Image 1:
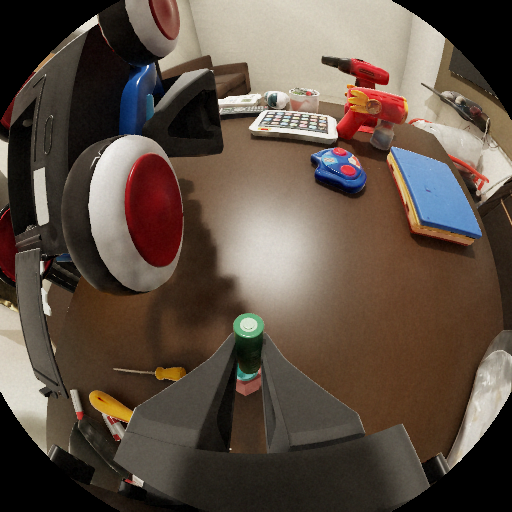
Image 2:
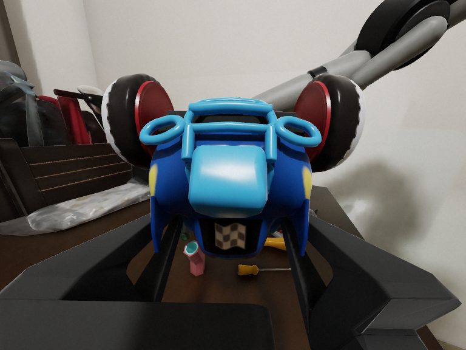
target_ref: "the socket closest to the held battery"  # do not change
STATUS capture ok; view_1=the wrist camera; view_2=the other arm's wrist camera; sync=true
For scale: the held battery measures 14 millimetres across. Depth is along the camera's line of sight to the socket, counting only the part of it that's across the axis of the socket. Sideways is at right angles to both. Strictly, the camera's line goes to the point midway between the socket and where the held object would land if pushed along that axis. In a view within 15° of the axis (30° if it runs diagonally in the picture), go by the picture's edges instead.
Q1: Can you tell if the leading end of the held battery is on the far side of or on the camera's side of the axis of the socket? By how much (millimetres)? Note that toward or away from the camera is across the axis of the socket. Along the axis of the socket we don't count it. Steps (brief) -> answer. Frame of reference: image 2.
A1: Image 2: leading end at (185, 236), socket at (191, 247)
Image 1: leading end at (249, 364), socket at (245, 368)
Let g be the gap along the axis, d the offset away from image 2's camera, and s the offset to the right in image 2
s ≈ 1.8 mm
In image 2 it looks 17.8 mm out along the axis: 0.49 g + 0.87 d - 0.01 s = 17.8
In image 1 it looks 2.7 mm out along the axis: 0.35 g - 0.71 d - 0.61 s = 2.7
Solving: g = 24.5 mm, d = 6.7 mm
So: Far side, 6.7 mm
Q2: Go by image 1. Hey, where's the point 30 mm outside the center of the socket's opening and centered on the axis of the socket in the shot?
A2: (244, 352)
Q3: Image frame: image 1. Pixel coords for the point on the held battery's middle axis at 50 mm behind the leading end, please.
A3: (248, 323)
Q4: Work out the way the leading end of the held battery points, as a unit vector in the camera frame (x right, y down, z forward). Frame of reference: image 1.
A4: [-0.02, 0.80, 0.60]
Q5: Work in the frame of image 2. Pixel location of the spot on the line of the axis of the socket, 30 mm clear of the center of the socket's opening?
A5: (185, 239)
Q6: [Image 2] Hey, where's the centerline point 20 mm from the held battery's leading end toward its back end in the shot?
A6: (181, 230)
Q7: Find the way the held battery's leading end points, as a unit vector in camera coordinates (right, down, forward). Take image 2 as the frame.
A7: [0.08, 0.75, 0.66]
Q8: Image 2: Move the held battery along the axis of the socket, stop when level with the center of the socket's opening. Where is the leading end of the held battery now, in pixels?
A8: (190, 243)
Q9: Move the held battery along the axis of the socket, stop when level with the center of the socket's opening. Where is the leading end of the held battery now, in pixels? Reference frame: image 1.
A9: (249, 376)
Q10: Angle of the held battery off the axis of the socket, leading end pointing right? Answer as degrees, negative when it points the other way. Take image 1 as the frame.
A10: 1
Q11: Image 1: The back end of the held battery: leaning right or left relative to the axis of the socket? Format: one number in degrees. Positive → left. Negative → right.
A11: 1
